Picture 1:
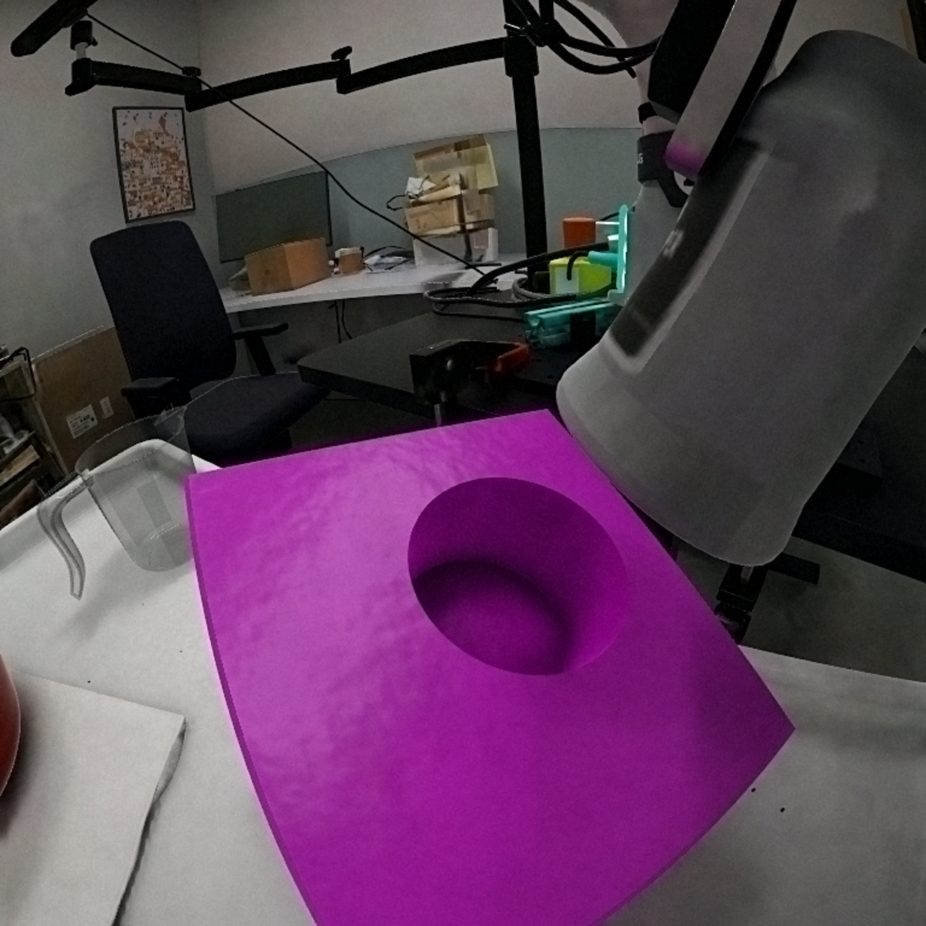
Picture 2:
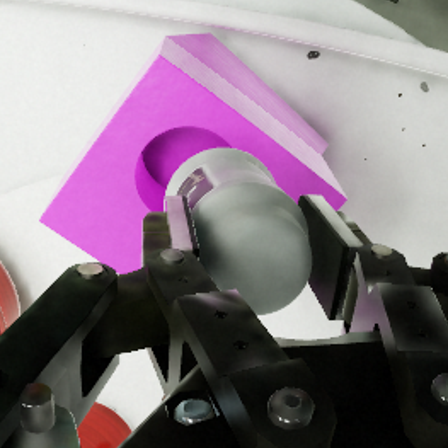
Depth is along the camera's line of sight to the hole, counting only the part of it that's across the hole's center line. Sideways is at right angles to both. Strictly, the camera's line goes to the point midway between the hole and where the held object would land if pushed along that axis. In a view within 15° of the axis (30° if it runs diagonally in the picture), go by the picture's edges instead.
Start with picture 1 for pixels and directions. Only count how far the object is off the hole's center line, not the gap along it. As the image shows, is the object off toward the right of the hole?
Yes

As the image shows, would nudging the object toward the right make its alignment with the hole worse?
Yes

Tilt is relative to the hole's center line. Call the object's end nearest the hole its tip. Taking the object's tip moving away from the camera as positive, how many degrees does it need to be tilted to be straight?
12°

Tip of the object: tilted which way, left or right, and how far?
4° to the left

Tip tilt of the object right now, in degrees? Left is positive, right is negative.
+4°

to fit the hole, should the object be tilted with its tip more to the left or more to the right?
right
